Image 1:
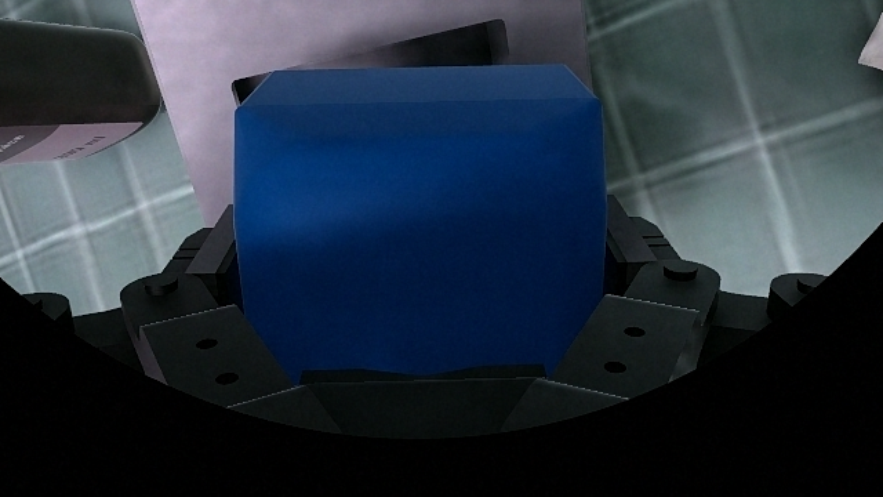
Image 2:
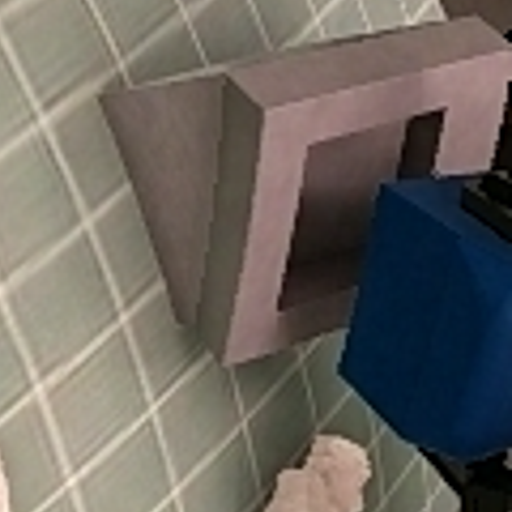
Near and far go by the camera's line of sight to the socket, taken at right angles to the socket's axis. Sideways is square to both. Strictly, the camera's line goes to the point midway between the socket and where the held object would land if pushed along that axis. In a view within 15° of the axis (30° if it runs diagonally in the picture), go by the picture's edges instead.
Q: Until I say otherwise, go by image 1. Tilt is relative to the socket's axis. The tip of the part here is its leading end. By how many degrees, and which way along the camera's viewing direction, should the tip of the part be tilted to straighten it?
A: 7° toward the camera
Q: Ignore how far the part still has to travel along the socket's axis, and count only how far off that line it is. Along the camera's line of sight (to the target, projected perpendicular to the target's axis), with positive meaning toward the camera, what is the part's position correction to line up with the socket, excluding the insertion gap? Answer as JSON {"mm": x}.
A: {"mm": -2.7}
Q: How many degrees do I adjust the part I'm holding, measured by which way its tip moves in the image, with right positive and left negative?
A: -10°
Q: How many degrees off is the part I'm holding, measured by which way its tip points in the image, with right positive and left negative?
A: 10°
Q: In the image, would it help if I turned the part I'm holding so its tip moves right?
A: No
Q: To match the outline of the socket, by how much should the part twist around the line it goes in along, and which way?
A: Anticlockwise, 10°.
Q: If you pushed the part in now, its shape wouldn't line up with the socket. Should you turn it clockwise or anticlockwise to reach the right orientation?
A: Turn it anticlockwise.
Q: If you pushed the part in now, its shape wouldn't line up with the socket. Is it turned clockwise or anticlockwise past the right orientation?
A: It's turned clockwise past it.
